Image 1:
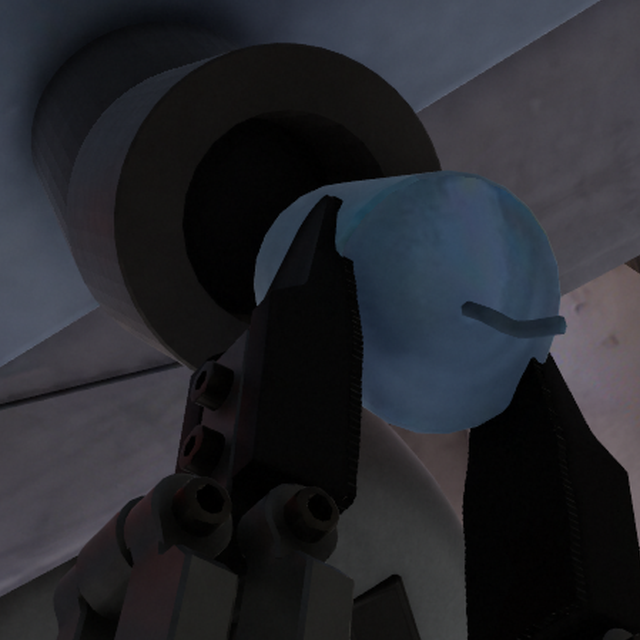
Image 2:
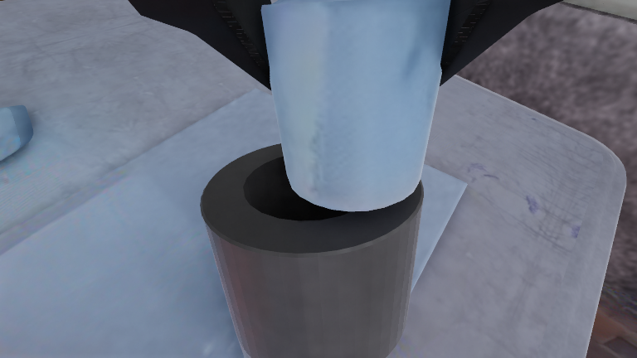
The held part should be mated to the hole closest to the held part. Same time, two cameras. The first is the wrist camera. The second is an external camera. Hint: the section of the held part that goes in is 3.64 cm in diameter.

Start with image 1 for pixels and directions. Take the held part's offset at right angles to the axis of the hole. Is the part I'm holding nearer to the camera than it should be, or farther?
It's farther than it should be.
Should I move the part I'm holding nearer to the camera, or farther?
I should move it nearer.
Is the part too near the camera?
No
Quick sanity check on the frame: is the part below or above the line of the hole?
Below
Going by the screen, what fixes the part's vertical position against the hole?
Bring it higher
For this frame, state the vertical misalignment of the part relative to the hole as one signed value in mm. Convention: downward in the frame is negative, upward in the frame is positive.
-8.3 mm
